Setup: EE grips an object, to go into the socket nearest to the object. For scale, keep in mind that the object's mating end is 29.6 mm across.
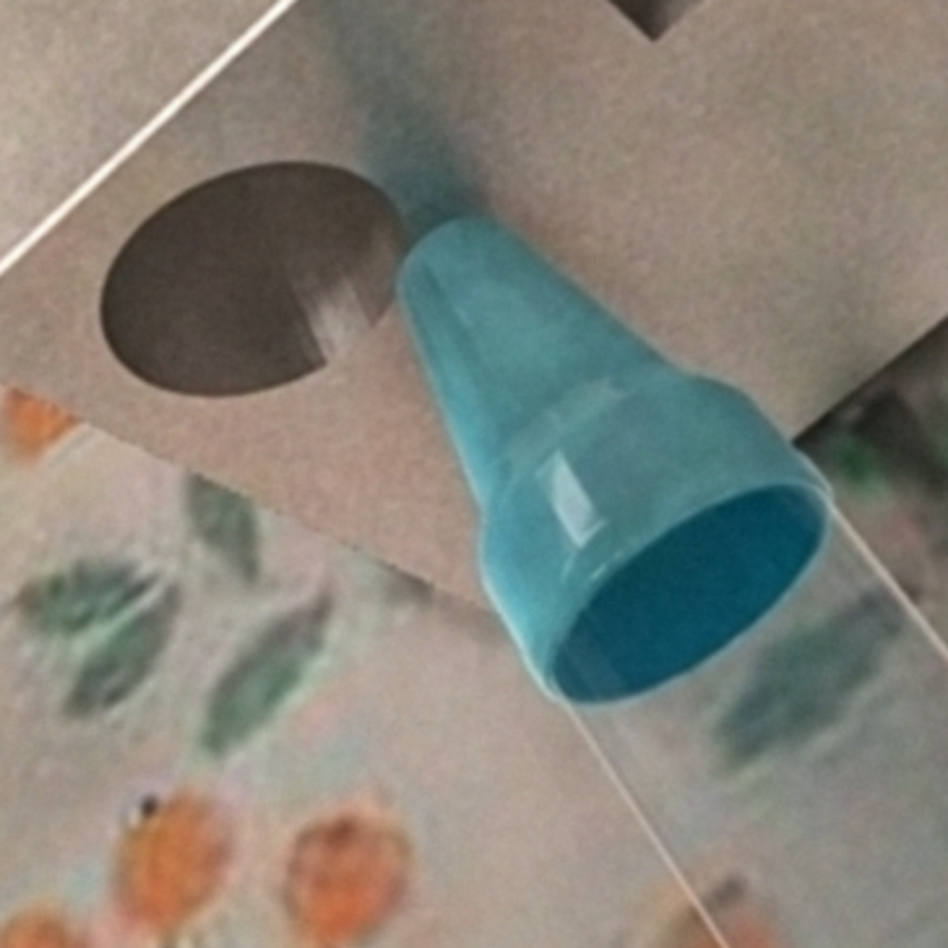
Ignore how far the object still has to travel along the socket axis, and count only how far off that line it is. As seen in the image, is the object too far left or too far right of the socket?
Too far right
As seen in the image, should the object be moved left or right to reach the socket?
Left
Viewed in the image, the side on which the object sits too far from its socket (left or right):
Right
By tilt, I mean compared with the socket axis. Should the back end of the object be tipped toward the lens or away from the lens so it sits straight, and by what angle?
Toward the lens, 6°
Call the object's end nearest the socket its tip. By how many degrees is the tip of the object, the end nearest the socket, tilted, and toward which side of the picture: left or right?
7° to the left
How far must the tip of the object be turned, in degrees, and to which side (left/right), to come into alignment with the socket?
7 degrees, right
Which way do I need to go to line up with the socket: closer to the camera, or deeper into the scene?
Closer to the camera.
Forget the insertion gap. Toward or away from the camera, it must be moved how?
Toward the camera
